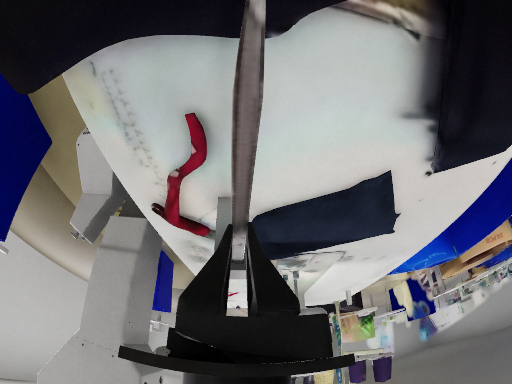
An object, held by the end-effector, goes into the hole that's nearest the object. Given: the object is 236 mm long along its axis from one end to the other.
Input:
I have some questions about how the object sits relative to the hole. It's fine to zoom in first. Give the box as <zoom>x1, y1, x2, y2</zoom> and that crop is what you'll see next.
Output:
<zoom>190, 180, 290, 280</zoom>
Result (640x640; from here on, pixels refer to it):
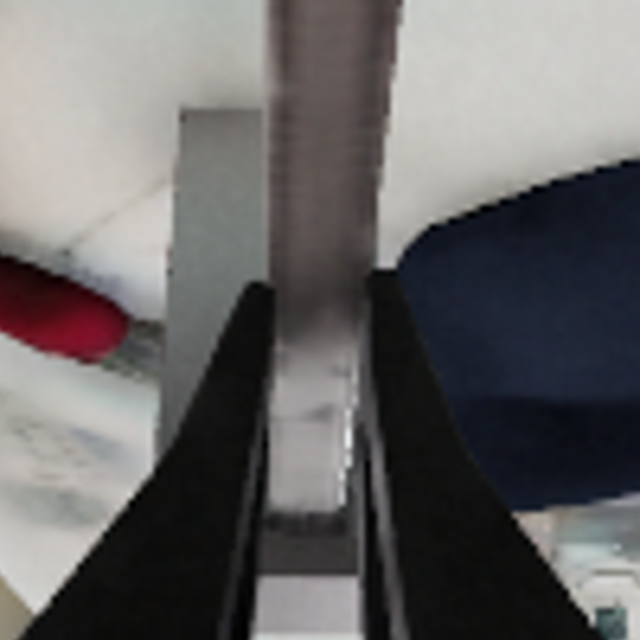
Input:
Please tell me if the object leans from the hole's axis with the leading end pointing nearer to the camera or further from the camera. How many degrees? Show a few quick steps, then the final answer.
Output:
If it were straight, the object would be seen about 20° from end-on
It's seen about 19° from end-on
Its rear end leans 20 - 19 = 1° nearer to the camera, so its leading end points further from the camera
Answer: 1 deg further
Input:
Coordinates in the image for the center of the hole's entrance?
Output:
(306, 524)
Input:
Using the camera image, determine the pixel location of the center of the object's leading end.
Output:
(307, 505)
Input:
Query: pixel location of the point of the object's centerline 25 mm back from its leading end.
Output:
(310, 449)
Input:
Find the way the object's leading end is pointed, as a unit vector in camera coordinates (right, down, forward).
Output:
[-0.09, 0.59, 0.80]
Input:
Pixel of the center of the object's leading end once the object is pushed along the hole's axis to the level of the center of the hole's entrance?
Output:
(307, 511)
